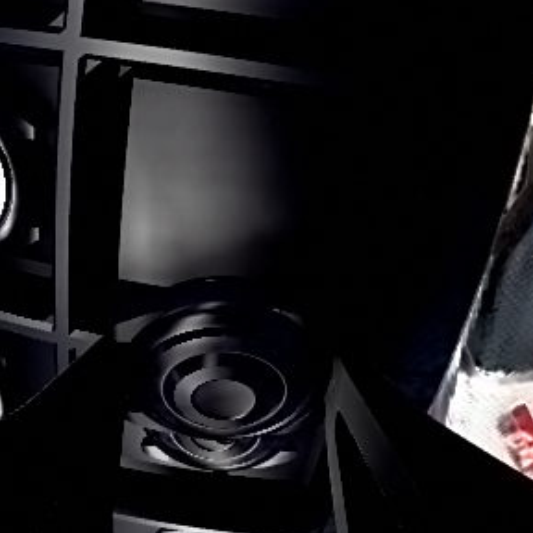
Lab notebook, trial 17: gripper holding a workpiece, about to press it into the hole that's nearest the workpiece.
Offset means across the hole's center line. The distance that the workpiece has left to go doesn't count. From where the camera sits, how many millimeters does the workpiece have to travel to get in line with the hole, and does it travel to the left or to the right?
1.6 mm, to the right
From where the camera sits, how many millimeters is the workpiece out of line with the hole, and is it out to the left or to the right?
1.6 mm, to the left
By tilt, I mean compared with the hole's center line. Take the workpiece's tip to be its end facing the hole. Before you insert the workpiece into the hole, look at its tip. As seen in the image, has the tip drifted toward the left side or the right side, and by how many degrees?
The left side, 4 degrees
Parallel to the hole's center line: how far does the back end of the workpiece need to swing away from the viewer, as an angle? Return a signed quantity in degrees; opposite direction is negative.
-8
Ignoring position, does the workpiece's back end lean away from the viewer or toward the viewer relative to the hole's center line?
away
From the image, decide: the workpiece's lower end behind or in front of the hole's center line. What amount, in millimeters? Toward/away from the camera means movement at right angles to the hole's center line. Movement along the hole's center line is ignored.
21.6 mm behind
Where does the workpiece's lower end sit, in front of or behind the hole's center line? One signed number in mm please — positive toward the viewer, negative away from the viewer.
-21.6
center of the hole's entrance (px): (246, 240)
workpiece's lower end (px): (225, 350)
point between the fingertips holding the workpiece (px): (225, 359)
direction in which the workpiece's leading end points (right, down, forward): [-0.02, -0.39, 0.92]
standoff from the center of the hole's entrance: 6.1 mm
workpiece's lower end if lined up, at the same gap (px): (245, 255)
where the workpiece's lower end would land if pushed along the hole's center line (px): (227, 332)
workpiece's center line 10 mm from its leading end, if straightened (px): (221, 383)
